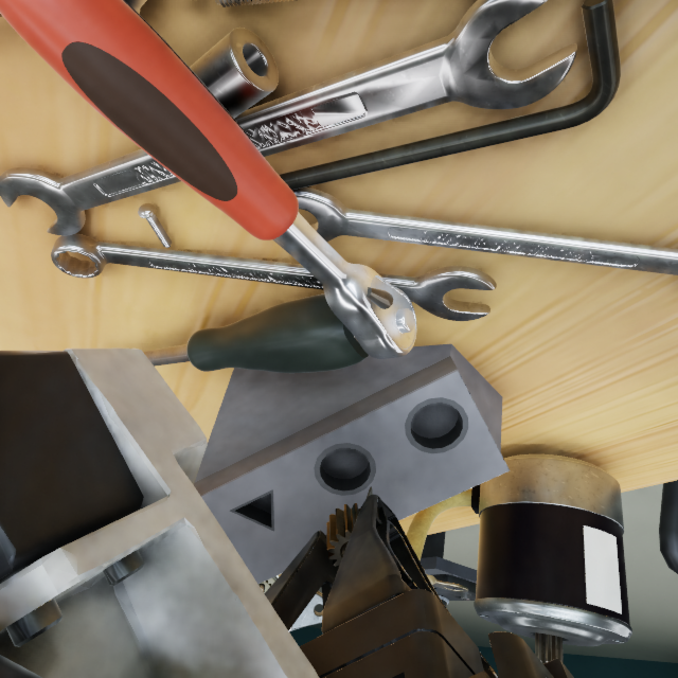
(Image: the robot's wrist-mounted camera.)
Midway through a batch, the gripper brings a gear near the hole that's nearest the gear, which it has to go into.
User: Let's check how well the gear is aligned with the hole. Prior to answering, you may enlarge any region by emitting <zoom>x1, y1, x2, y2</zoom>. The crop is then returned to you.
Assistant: <zoom>260, 380, 440, 560</zoom>
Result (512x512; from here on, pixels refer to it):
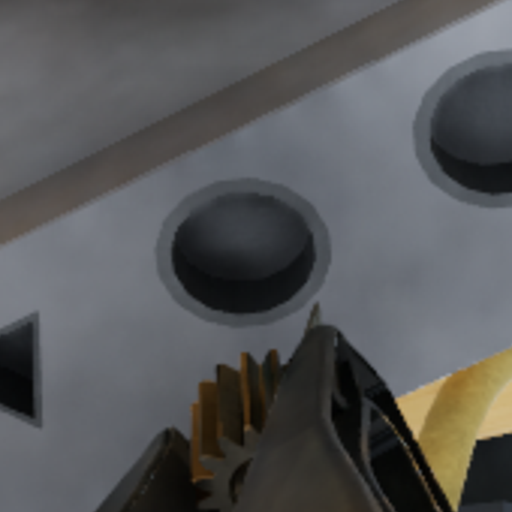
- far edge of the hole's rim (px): (246, 314)
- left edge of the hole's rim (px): (170, 258)
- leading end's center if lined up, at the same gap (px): (249, 391)
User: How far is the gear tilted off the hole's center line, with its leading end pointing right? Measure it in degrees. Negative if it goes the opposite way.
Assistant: 0
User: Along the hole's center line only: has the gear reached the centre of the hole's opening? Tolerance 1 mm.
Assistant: no
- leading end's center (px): (266, 408)
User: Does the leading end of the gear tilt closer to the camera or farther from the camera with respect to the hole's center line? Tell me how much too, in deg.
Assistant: closer, 1°
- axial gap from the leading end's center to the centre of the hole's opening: 28.5 mm
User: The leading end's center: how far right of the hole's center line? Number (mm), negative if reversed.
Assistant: 1.9
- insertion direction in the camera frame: [-0.02, -0.36, 0.93]
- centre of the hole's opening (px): (243, 254)
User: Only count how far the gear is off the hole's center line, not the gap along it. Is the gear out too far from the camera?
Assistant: Yes
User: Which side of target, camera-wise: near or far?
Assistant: Far.
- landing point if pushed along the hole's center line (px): (257, 270)
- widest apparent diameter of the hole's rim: 145 px
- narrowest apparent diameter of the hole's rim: 121 px
